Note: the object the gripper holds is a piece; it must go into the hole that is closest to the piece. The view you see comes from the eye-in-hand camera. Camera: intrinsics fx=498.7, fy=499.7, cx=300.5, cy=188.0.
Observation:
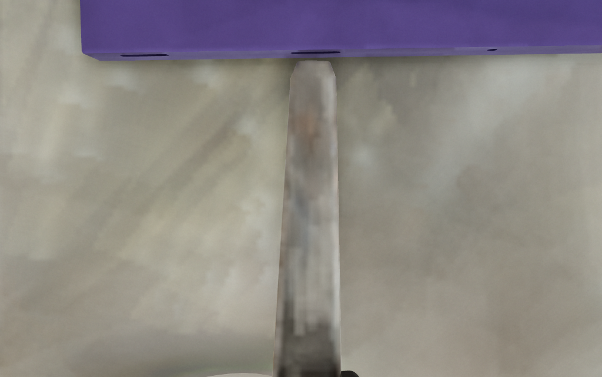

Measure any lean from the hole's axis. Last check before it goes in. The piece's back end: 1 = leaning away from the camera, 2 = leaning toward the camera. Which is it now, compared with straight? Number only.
2
